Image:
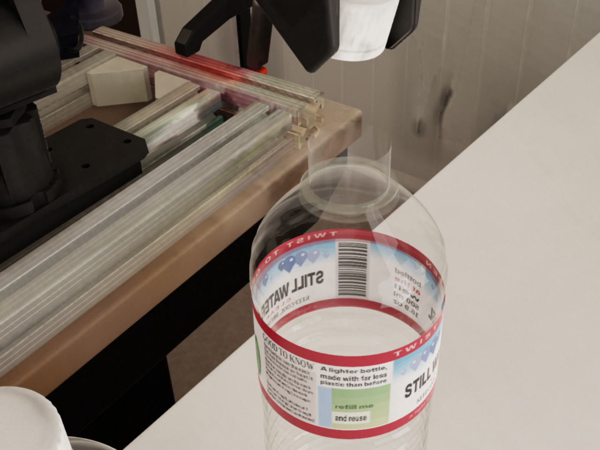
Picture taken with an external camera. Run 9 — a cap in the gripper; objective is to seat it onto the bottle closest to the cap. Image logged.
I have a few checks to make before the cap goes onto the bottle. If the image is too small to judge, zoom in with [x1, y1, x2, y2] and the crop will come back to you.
[200, 0, 500, 300]
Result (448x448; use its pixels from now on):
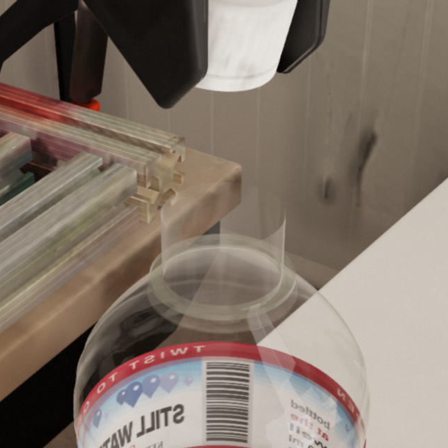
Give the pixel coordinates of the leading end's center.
[201, 47]
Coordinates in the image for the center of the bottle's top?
[222, 271]
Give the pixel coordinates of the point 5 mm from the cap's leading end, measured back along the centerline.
[207, 22]
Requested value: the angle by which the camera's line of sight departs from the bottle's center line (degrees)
56.2
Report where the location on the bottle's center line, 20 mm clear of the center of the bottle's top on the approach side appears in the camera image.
[222, 184]
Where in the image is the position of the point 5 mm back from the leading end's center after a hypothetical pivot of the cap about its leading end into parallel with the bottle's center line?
[201, 20]
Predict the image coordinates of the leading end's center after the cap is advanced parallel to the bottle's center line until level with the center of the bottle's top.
[202, 265]
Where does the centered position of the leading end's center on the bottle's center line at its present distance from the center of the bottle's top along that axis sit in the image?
[223, 51]
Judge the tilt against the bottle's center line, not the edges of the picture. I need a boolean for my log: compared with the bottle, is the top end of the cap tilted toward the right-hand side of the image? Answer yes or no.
yes
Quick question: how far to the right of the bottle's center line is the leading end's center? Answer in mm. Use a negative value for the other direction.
-4.0
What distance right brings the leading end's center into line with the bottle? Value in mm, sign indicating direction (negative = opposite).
4.0
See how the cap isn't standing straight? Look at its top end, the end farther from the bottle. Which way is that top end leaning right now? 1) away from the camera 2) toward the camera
2
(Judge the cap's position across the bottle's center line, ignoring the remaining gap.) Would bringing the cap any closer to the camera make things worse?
No
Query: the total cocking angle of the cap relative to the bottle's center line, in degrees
15.0
